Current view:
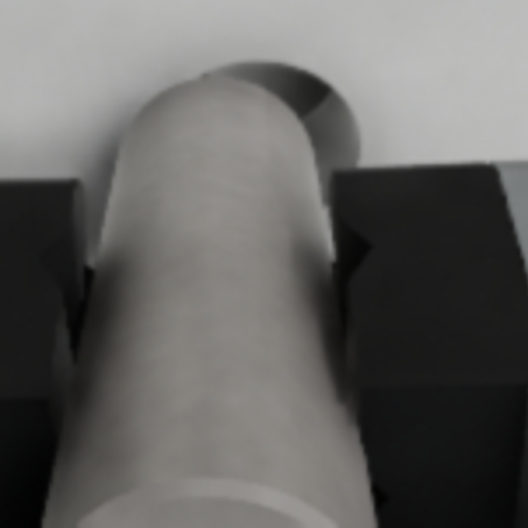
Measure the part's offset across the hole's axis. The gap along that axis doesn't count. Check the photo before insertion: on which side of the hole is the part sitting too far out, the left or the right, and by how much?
The left, 3.4 mm
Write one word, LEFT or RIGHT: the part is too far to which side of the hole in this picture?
LEFT
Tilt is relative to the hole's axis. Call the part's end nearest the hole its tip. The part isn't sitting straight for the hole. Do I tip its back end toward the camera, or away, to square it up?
Away
